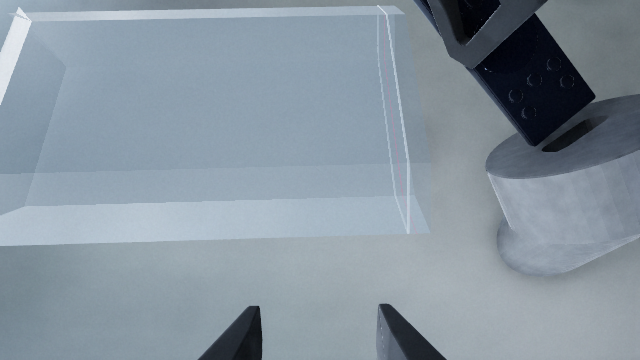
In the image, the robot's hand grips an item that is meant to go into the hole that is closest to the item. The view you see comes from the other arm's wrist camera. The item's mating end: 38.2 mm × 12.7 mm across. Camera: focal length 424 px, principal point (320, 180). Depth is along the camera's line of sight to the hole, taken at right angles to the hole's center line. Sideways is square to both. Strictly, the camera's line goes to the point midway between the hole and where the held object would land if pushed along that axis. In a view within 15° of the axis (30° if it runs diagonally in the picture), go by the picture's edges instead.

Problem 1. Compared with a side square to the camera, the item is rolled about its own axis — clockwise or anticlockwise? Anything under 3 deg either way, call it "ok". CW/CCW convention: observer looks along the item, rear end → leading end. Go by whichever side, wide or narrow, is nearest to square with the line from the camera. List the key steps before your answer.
Across its leading end, its midline runs from (530, 147) to (591, 97)
Square to the camera, that would run from (525, 144) to (599, 98)
So it's rolled about 23° anticlockwise
=> anticlockwise
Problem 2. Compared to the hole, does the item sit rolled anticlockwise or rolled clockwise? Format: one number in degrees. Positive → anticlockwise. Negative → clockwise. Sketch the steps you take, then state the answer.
Across its leading end, its midline runs from (530, 147) to (591, 97)
Matched to the hole, that would run from (538, 146) to (582, 99)
So it's rolled about 19° clockwise
=> -19
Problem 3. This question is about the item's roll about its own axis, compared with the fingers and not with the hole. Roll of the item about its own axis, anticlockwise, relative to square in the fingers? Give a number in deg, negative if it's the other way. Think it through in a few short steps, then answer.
Across its leading end, its midline runs from (530, 147) to (591, 97)
Square in the fingers, that would run from (538, 146) to (582, 99)
So it's rolled about 18° clockwise
=> -18
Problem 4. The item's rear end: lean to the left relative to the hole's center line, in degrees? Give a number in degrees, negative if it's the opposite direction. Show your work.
Leading end at (561, 122)
50 mm back along its center line: (501, 44)
If it were straight, that would be at (526, 29)
The difference has a component of 28.7 px to the left
At about 2.34 px/mm, that's 28.7 / 2.34 = 12.3 mm
Its rear end leans asin(12.3 / 50) = 14° that way, so its leading end points to the right
=> 14
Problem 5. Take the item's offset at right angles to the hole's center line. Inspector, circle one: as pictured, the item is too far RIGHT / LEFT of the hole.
Left
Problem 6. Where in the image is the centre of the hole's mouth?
(574, 133)
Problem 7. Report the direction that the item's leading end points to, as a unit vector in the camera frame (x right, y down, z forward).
[0.65, 0.75, 0.11]
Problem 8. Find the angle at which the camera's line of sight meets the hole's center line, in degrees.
71 deg
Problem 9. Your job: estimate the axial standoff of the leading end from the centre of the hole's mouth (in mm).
8.0 mm
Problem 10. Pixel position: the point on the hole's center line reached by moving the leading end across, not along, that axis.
(569, 119)
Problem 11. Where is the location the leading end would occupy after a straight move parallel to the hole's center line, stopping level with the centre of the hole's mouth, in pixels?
(566, 136)
